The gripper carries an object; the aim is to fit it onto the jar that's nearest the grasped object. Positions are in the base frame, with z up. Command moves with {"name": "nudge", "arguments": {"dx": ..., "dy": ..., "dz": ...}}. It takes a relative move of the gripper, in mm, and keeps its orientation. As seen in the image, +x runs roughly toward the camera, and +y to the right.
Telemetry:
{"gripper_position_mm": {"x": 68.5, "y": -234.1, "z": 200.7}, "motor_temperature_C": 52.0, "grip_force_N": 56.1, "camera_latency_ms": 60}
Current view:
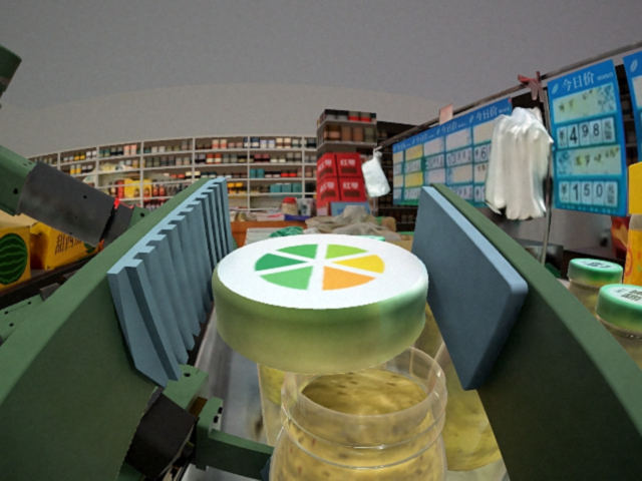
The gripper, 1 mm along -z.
{"name": "nudge", "arguments": {"dx": 0.0, "dy": 0.0, "dz": -1.0}}
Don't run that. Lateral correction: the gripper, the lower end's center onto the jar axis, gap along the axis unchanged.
{"name": "nudge", "arguments": {"dx": -1.2, "dy": 12.3, "dz": 0.0}}
